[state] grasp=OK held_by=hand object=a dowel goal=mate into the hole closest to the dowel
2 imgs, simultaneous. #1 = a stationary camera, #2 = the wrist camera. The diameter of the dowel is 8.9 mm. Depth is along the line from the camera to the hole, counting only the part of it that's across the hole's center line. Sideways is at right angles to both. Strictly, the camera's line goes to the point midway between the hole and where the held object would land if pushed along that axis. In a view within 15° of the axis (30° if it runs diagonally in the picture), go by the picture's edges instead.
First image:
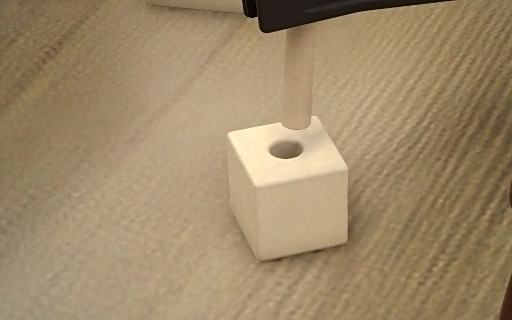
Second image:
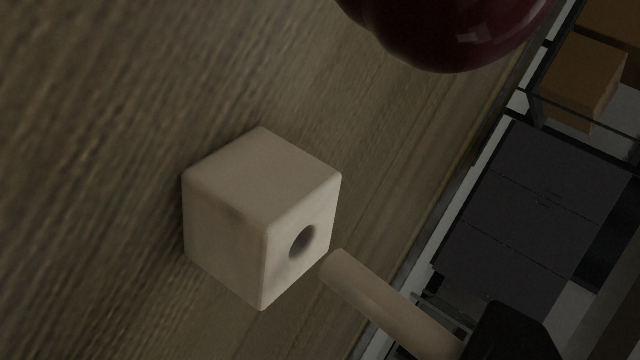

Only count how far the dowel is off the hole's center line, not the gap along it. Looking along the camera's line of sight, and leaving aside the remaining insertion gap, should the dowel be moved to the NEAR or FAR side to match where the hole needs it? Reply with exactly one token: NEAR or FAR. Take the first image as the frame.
FAR
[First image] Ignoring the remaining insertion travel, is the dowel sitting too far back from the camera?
No.
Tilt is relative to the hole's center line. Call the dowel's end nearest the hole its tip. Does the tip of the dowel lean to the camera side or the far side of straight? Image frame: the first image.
It leans to the camera side, by 2°.
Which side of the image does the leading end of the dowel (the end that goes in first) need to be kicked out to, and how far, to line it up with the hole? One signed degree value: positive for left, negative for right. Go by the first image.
-4°
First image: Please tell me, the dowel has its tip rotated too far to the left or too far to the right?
Too far to the left.
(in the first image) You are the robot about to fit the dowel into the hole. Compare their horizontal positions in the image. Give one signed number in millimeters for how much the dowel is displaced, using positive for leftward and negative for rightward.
-3.0 mm
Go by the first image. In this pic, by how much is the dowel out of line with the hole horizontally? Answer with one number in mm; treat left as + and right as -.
-3.0 mm
